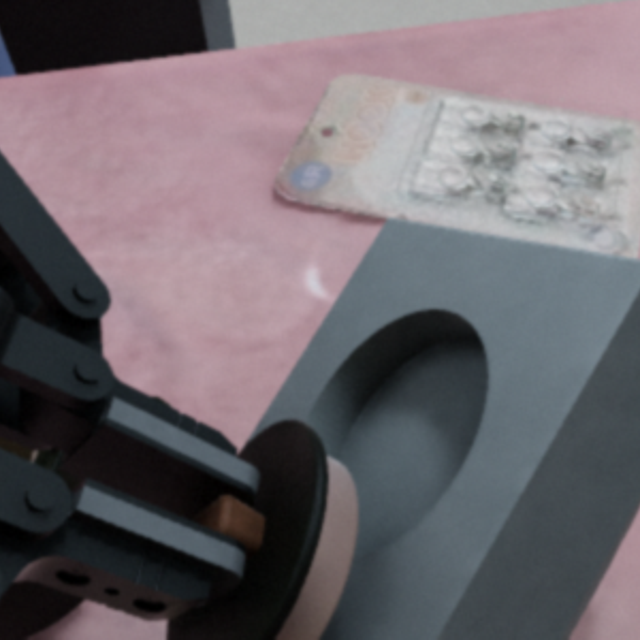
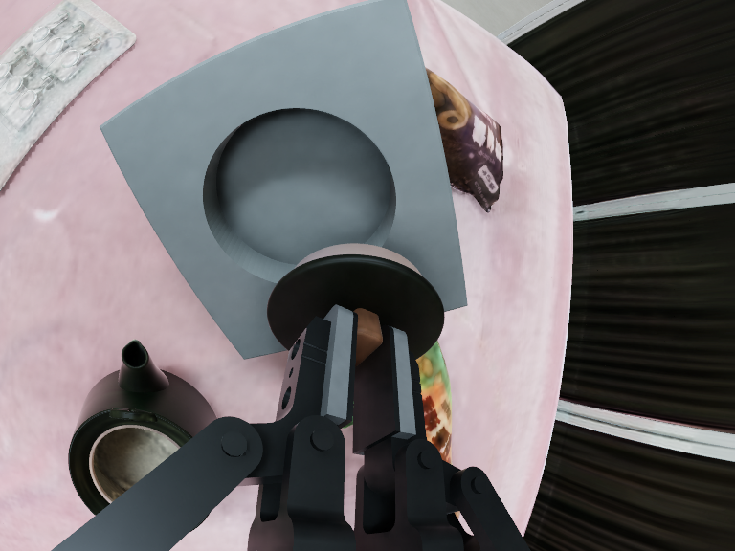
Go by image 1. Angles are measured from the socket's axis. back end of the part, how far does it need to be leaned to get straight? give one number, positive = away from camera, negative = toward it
-7°
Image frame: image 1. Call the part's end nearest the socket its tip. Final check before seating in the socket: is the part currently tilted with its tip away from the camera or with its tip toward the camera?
It is tilted with its tip 7° toward the camera.
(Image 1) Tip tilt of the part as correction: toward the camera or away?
As correction, the tip should be tilted 7° away from the camera.
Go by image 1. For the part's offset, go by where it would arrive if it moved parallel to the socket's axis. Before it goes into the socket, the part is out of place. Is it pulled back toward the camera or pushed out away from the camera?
Pulled back
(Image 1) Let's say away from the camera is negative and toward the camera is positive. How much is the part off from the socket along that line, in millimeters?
+5 mm
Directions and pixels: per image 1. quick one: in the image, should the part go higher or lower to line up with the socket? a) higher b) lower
a
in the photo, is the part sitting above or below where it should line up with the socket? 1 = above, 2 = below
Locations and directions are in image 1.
2
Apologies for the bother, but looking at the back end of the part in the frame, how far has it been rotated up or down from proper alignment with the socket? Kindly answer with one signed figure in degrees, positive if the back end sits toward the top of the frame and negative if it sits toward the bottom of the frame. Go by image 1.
-4°
